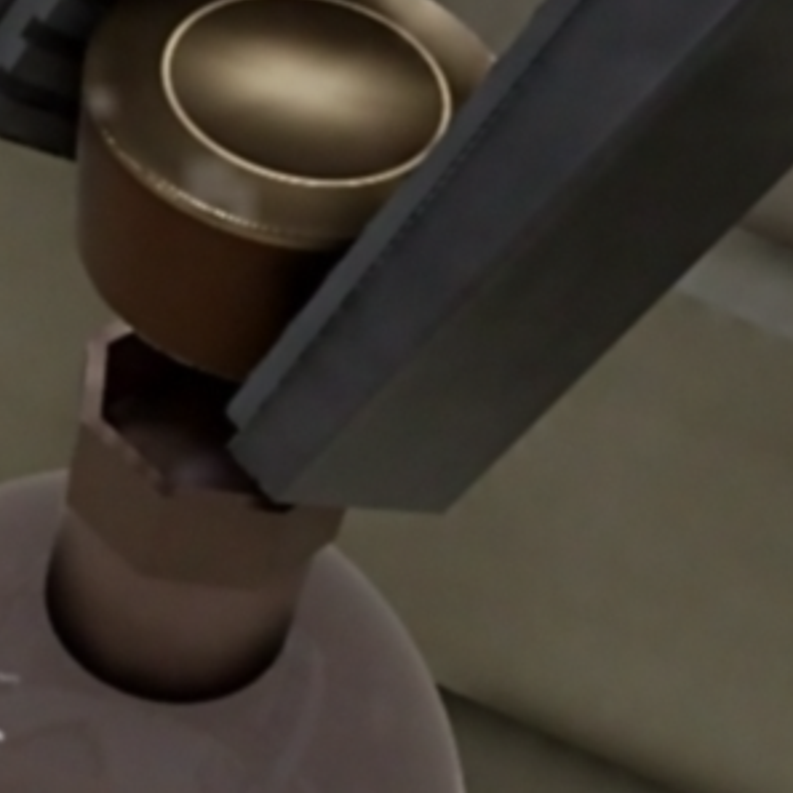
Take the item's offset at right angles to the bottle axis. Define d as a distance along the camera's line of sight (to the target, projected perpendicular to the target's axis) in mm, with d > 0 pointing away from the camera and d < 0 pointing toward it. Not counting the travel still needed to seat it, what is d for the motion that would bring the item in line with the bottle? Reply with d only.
0.6
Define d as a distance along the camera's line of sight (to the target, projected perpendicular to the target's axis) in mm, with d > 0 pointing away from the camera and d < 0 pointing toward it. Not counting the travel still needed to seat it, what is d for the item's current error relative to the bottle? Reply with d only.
-0.6
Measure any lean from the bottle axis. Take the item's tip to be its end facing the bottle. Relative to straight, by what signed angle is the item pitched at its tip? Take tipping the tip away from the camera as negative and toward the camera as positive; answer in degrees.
-4°
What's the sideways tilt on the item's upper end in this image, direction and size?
Left, 4°
